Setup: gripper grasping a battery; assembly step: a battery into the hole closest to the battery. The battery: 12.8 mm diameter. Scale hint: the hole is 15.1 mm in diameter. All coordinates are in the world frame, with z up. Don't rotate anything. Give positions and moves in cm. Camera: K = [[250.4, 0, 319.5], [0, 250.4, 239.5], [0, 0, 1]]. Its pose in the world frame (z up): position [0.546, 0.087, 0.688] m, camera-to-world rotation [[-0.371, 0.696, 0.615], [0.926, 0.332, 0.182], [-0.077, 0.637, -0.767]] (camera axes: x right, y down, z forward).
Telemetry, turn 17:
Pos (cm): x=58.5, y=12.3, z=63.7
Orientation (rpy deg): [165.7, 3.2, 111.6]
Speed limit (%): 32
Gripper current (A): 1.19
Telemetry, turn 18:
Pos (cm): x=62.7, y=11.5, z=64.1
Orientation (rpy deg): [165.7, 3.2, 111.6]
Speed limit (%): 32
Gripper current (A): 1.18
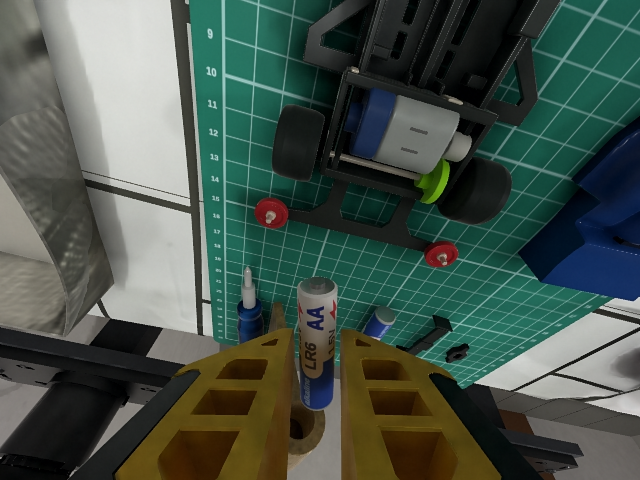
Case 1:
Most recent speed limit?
32%

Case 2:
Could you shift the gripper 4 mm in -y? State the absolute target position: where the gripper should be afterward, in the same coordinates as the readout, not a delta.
x=62.7, y=11.1, z=64.1

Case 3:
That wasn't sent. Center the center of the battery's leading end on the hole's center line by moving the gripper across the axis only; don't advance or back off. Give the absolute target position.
x=62.7, y=11.3, z=64.1
